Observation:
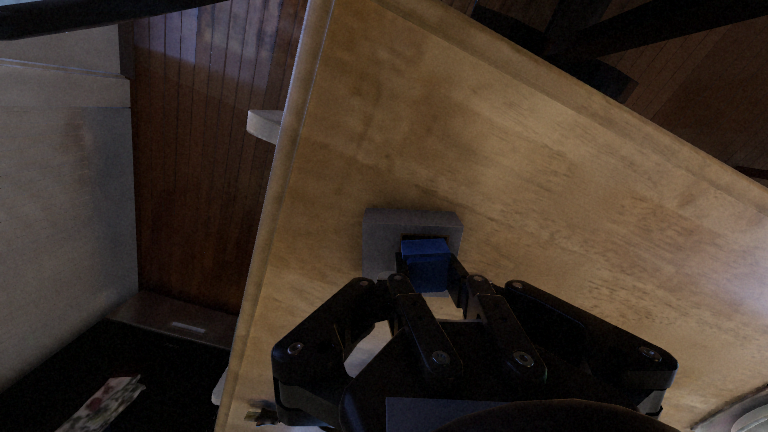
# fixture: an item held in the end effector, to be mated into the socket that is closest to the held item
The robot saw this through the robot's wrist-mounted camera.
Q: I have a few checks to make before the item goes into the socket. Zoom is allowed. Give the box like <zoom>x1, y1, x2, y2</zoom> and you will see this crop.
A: <zoom>370, 200, 470, 300</zoom>
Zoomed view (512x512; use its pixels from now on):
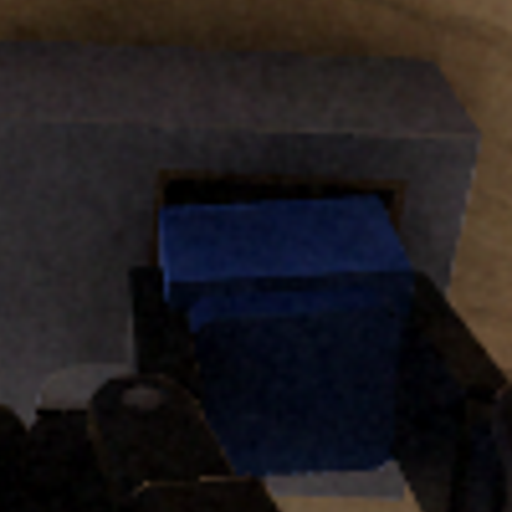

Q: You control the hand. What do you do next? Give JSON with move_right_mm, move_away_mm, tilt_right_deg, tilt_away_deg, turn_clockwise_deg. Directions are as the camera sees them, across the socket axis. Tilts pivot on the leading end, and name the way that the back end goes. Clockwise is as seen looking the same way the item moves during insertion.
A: {"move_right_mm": 0.5, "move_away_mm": -0.1, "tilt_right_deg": -1, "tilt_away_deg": 1, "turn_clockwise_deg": 6}

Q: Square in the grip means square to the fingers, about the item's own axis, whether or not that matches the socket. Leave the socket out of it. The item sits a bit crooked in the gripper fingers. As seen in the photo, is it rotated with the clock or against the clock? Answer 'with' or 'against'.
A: against

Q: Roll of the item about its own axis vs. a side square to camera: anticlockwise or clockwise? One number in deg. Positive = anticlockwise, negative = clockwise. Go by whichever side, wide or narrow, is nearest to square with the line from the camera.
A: -12
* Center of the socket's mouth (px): [268, 279]
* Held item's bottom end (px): [268, 293]
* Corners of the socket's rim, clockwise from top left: [166, 178], [395, 189], [361, 371], [150, 362]
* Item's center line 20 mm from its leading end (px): [290, 379]
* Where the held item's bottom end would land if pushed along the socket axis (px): [265, 280]
